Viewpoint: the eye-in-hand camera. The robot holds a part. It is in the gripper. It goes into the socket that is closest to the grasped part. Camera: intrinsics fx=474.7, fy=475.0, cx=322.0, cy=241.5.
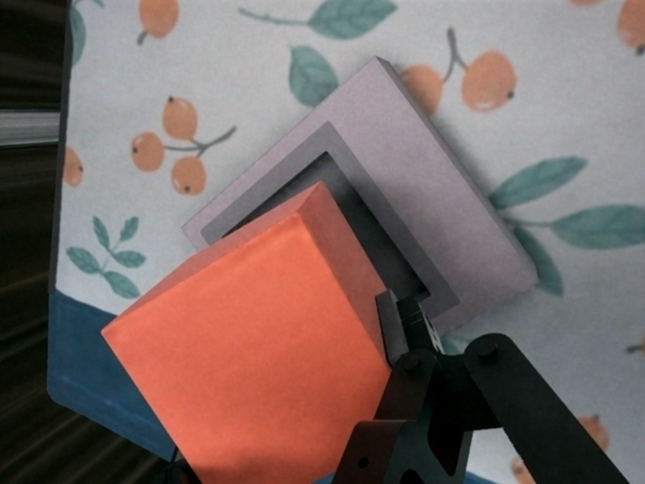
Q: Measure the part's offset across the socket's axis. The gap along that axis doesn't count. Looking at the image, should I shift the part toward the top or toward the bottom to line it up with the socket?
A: Shift it toward the top of the image.
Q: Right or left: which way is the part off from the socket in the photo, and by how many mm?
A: Left, 1.2 mm
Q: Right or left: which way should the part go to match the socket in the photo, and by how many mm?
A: Right, 1.2 mm
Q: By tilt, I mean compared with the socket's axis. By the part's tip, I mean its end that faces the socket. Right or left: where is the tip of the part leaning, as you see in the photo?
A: left
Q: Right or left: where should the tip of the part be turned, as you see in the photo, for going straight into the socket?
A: right
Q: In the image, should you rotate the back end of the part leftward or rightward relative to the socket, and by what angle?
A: Leftward, 14°
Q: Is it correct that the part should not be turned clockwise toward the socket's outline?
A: Yes
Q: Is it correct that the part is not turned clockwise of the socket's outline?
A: No
